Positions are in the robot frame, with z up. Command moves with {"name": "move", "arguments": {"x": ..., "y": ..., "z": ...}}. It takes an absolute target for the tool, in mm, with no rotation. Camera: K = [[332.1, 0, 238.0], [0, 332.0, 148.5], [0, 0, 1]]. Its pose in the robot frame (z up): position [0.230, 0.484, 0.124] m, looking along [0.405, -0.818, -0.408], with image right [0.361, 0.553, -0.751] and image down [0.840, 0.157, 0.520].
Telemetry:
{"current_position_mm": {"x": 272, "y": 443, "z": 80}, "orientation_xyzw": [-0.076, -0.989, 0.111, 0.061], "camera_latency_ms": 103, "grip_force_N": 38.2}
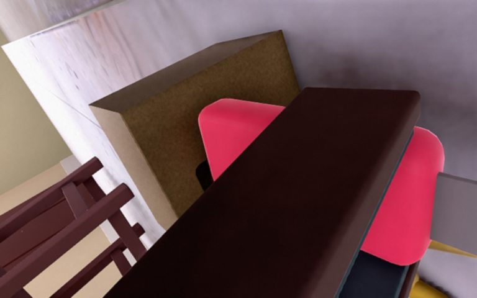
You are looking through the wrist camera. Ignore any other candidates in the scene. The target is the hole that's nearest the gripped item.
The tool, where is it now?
{"x": 272, "y": 443, "z": 80}
